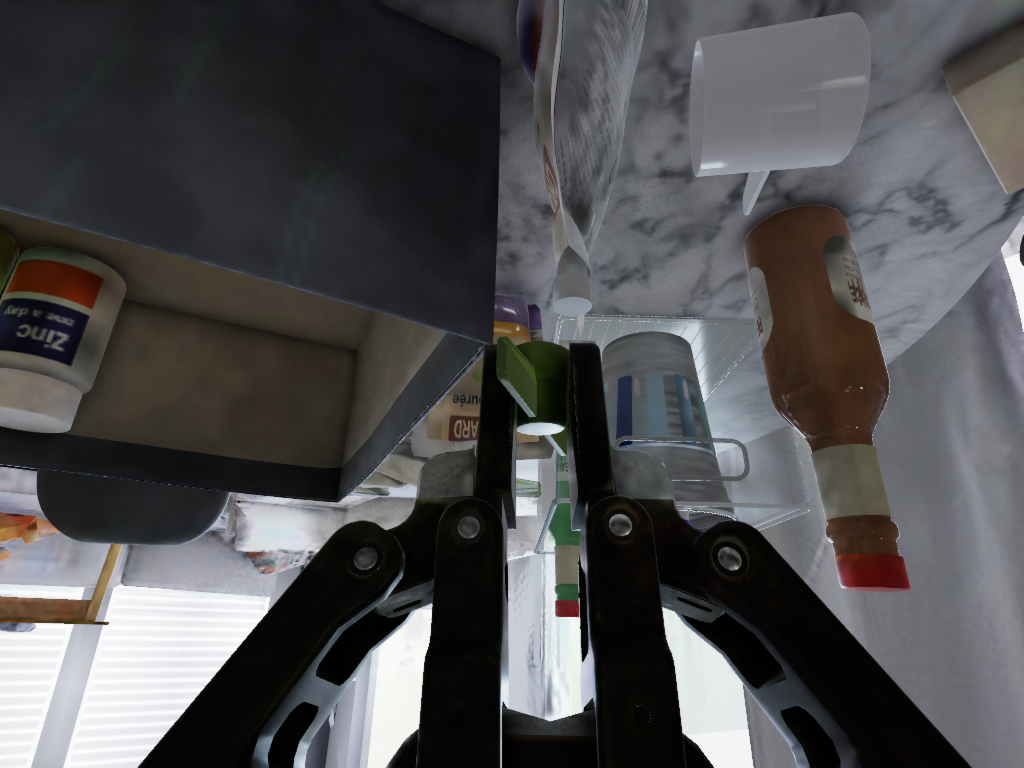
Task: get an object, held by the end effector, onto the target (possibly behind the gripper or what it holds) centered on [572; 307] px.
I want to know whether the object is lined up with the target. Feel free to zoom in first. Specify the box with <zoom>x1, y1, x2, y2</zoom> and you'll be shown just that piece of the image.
<zoom>460, 270, 640, 450</zoom>
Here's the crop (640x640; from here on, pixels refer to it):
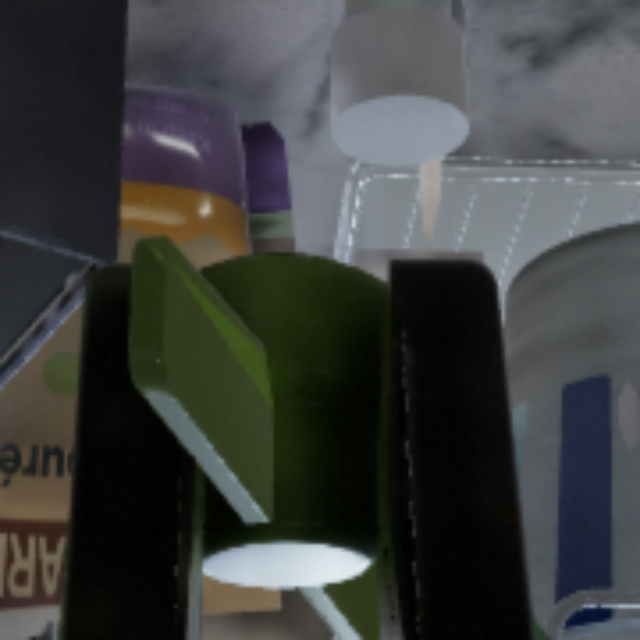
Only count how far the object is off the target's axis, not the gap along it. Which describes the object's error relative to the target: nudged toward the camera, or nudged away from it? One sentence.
It's nudged away from the camera.
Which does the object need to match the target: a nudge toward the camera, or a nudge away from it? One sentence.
It needs a nudge toward the camera.
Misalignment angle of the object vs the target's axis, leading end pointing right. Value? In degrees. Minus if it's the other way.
-1
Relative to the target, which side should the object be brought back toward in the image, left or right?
Right
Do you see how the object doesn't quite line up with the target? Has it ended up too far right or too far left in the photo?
It's ended up too far left.
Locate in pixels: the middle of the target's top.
[400, 132]
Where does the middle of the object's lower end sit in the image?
[277, 289]
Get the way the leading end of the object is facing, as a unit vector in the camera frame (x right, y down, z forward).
[0.01, -0.93, 0.36]
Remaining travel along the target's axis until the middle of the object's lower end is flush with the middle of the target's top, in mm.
10.7 mm
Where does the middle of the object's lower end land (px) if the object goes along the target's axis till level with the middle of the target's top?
[278, 158]
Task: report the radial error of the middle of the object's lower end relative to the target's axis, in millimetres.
9.5 mm
